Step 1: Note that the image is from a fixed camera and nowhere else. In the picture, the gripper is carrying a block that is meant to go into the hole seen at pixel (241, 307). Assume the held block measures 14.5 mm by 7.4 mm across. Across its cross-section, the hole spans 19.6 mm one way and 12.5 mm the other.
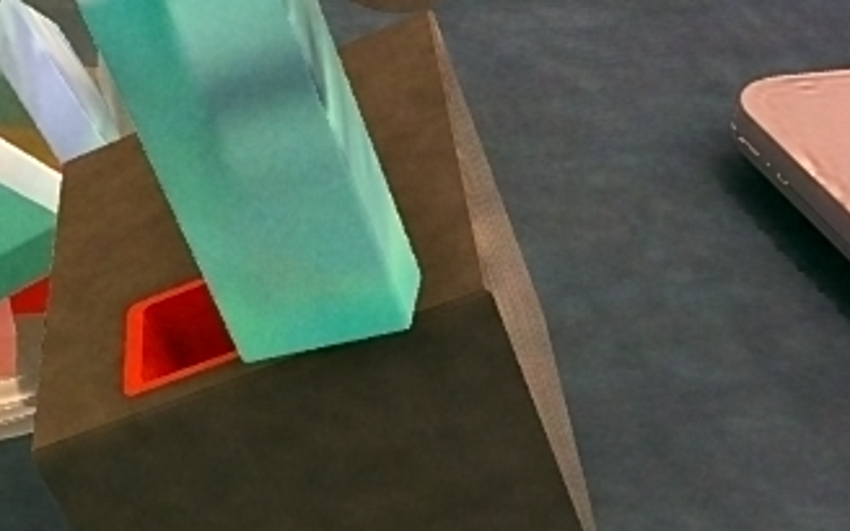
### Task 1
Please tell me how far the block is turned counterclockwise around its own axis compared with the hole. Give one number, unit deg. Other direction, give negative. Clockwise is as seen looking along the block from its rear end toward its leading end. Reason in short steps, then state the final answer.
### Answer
Across its leading end, its midline runs from (251, 339) to (417, 303)
Matched to the hole, that would run from (249, 350) to (418, 292)
So it's rolled about 12° clockwise
Final answer: -12
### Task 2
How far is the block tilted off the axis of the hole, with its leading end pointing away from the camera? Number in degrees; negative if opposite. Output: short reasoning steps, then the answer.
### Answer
If it were straight, the block would be seen about 58° from end-on
It's seen about 58° from end-on
Its rear end leans 58 - 58 = 0°
Final answer: 0
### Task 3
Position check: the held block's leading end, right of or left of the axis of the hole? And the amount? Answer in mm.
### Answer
Right, 6.4 mm
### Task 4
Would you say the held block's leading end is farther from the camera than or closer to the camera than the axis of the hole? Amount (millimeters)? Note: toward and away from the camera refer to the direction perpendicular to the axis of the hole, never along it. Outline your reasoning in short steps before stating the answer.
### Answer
Leading end at (332, 321), hole at (241, 307)
Gap along the axis ≈ 2.9 mm
Pushed straight in, it lands at (344, 348)
Its miss has a component of 82.0 px closer to the camera
Scale that way ≈ 6.16 px/mm
Offset = 82.0 / 6.16 = 13.3 mm
Final answer: Closer, 13.3 mm
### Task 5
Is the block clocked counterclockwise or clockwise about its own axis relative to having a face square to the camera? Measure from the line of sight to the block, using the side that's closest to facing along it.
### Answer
Clockwise
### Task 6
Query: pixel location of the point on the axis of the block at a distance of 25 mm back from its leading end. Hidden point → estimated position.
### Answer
(221, 57)
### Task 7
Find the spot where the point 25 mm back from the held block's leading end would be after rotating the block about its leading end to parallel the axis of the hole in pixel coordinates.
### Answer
(214, 63)
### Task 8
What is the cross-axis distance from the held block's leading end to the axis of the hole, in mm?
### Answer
14.8 mm
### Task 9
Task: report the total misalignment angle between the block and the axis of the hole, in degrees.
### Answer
2 deg
